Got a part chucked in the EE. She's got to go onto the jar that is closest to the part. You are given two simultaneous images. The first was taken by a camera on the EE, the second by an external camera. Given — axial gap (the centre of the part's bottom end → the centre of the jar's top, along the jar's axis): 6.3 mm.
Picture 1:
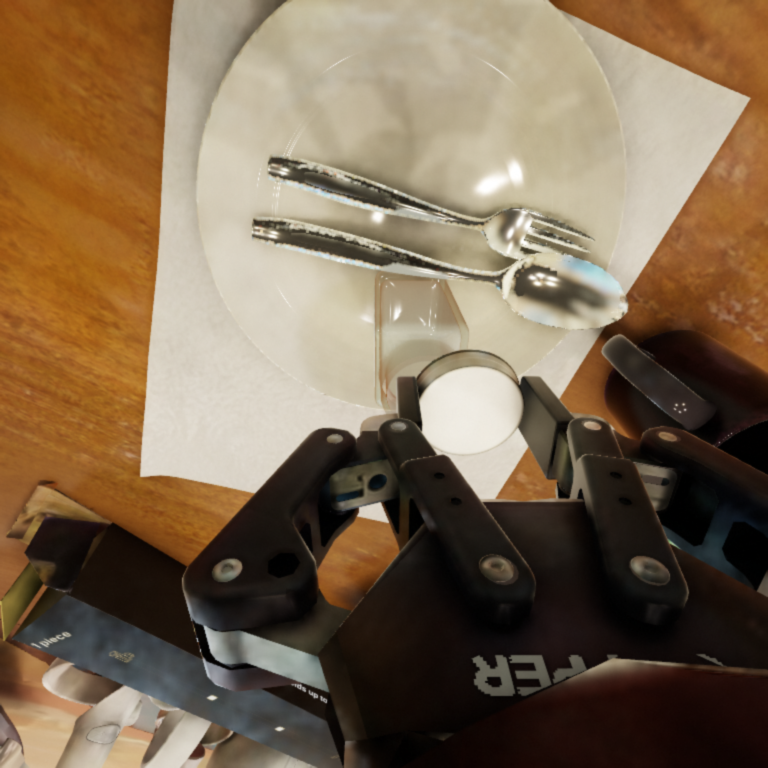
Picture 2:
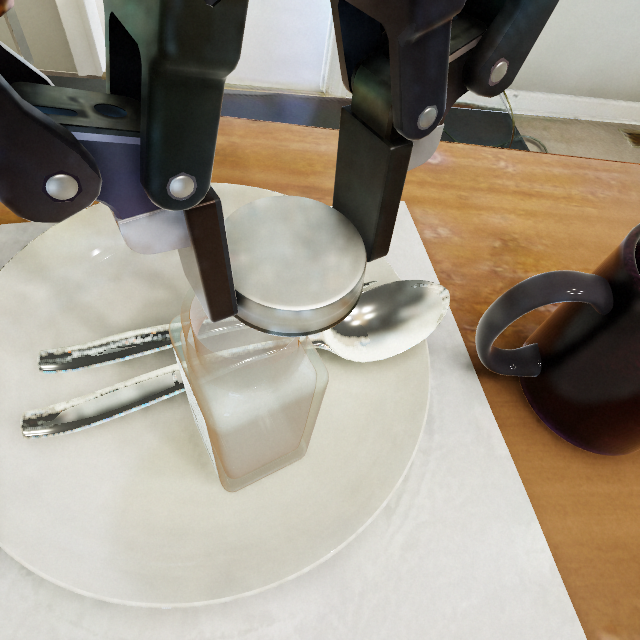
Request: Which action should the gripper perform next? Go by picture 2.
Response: Shift the part 11.7 mm to the left and 9.4 mm toward the viewer. Then guide it straight on.
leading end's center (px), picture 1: [464, 397]
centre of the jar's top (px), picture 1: [425, 395]
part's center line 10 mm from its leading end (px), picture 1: [468, 411]
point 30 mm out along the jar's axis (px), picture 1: [433, 440]
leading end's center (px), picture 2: [289, 273]
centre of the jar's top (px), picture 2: [247, 310]
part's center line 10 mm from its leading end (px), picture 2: [291, 250]
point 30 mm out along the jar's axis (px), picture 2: [245, 239]
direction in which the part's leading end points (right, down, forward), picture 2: [-0.12, 0.54, 0.83]
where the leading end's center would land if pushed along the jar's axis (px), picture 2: [287, 286]
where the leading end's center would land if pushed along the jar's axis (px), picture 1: [461, 389]
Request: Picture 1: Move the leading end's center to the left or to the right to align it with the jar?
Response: left
